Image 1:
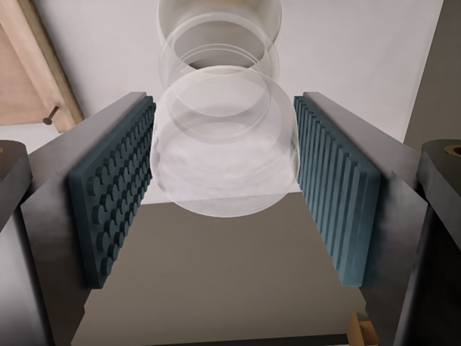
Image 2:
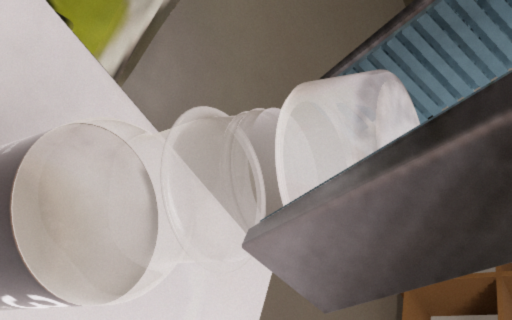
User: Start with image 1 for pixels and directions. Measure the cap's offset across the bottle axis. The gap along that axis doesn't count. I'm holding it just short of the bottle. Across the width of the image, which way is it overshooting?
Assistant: To the right.

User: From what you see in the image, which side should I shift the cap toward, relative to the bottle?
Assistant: The left

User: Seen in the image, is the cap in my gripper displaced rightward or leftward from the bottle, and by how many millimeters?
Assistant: Rightward, 2.3 mm

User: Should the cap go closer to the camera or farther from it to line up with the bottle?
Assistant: Closer

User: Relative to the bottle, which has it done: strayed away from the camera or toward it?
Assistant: away

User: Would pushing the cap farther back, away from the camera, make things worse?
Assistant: Yes
